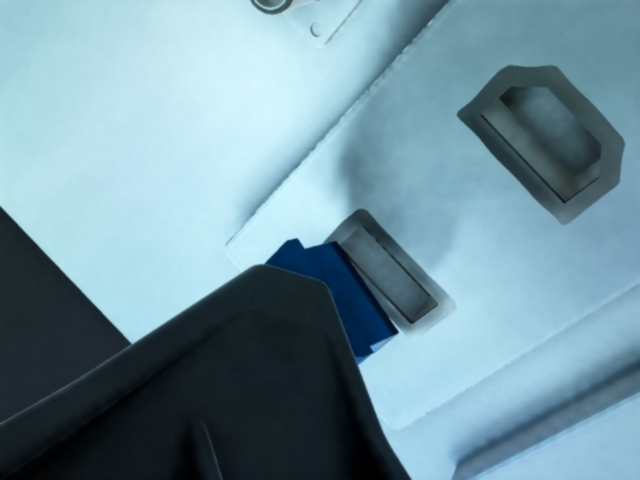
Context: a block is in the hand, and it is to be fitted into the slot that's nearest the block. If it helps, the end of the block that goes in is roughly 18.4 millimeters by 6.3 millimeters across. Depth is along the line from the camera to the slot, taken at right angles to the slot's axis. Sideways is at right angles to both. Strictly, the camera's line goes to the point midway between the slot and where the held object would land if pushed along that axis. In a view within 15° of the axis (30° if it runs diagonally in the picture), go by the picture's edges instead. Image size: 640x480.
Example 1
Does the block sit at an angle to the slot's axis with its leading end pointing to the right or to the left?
right
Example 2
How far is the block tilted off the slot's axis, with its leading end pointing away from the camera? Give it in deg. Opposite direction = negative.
3
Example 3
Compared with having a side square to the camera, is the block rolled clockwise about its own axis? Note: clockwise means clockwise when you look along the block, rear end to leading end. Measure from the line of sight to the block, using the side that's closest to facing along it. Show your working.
Across its leading end, its midline runs from (325, 251) to (387, 342)
Square to the camera, that would run from (336, 243) to (374, 349)
So it's rolled about 18° anticlockwise
Answer: no
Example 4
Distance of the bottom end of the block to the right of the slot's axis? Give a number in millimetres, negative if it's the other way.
-2.0
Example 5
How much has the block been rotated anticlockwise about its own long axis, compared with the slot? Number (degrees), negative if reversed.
3
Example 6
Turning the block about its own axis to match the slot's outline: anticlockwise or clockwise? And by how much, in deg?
3° clockwise
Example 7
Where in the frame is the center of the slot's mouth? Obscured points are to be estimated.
(387, 275)
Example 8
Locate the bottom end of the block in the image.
(355, 296)
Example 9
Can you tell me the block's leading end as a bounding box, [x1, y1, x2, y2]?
[314, 240, 399, 352]
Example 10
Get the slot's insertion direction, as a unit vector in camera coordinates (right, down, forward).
[0.42, -0.41, 0.81]
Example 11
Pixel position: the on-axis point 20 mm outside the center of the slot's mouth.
(342, 333)
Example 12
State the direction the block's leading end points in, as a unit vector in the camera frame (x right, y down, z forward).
[0.63, -0.15, 0.76]
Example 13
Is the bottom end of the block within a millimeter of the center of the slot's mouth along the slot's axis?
no
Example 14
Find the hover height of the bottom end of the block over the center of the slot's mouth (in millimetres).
11.3
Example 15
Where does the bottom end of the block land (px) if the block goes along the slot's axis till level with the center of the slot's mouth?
(380, 266)
